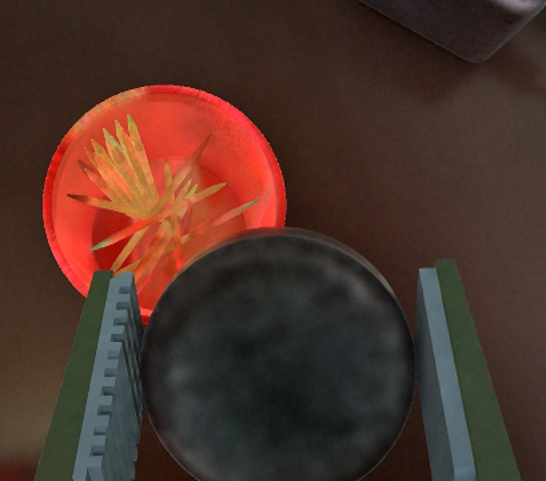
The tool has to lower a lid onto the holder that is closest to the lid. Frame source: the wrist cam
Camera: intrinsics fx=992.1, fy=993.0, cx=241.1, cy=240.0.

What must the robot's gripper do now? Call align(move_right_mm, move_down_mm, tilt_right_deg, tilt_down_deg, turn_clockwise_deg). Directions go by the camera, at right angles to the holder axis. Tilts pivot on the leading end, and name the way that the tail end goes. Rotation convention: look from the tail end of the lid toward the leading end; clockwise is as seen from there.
align(-22.6, -31.6, 6, -14, 0)
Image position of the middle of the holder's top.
(165, 203)
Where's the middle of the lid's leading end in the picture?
(277, 357)
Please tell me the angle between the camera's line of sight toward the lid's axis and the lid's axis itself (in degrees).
15°
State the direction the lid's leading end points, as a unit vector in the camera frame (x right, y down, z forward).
[0.05, -0.14, 0.99]
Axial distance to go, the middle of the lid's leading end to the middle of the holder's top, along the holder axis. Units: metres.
Unclear from nearly end-on: probably 0.0000 to 0.0150 m. A look from the side would help.
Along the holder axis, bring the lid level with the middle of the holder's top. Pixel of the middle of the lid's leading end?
(273, 356)
